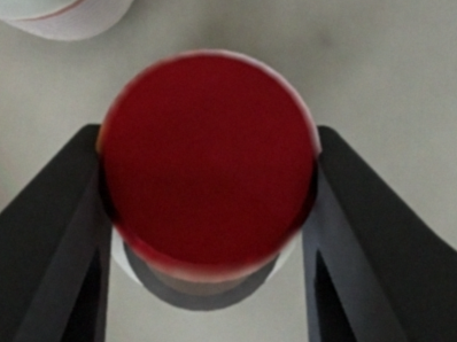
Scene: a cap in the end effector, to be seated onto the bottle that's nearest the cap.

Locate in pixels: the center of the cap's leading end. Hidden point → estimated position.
(207, 174)

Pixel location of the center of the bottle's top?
(202, 227)

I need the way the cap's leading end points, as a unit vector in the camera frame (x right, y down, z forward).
[-0.02, 0.31, 0.95]

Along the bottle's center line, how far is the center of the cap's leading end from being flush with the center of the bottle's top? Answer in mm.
Hard to tell from nearly end-on: probably 2 to 15 mm. A side view would settle it.

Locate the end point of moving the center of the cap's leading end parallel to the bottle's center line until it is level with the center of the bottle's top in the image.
(207, 168)

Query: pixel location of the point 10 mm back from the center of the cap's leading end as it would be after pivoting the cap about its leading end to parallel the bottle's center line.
(208, 181)

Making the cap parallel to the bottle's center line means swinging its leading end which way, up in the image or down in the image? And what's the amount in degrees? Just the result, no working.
Up, 12°

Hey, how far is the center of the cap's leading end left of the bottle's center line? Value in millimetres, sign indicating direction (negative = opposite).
-0.5

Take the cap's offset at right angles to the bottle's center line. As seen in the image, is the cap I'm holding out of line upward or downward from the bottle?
upward

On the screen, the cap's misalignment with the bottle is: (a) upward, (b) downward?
(a) upward
